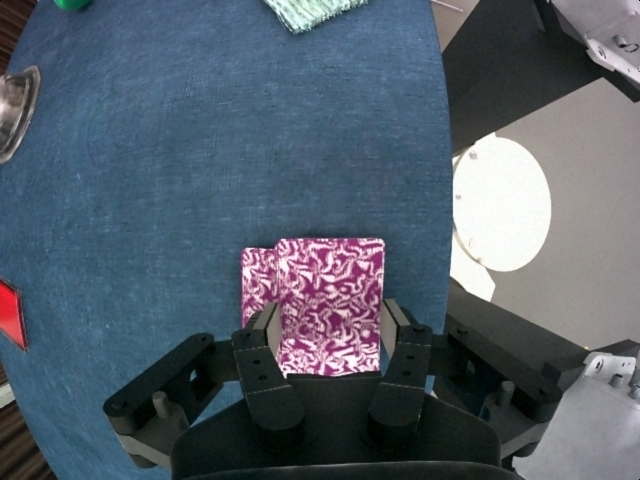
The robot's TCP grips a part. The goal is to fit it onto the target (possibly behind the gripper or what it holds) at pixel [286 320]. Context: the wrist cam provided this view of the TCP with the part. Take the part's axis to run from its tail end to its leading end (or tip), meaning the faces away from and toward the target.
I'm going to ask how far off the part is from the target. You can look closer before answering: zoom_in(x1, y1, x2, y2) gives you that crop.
zoom_in(190, 140, 490, 440)
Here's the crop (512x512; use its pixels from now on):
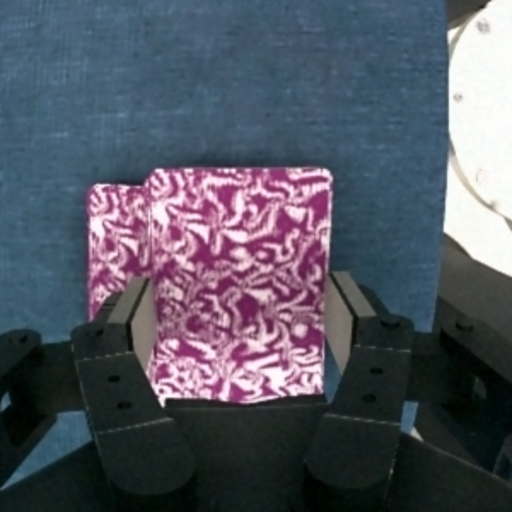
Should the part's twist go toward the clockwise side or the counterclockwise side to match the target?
clockwise
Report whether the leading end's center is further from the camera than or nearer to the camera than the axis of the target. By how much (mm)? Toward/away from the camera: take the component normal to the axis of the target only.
Nearer, 11.5 mm
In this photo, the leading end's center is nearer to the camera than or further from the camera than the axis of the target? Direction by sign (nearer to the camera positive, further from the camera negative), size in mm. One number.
11.5
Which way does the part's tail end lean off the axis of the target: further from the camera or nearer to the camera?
Further
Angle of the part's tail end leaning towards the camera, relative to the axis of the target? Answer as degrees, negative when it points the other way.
-5
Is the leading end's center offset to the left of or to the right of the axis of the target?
Right
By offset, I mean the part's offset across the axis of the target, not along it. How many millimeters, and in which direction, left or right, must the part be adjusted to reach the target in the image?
25.7 mm, left
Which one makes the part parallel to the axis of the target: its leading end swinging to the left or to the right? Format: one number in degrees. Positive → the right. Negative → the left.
1
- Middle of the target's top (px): [164, 307]
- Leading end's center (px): [239, 300]
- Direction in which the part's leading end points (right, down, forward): [0.00, -0.14, 0.99]
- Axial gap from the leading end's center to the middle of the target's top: 12.9 mm
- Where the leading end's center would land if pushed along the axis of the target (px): [238, 288]
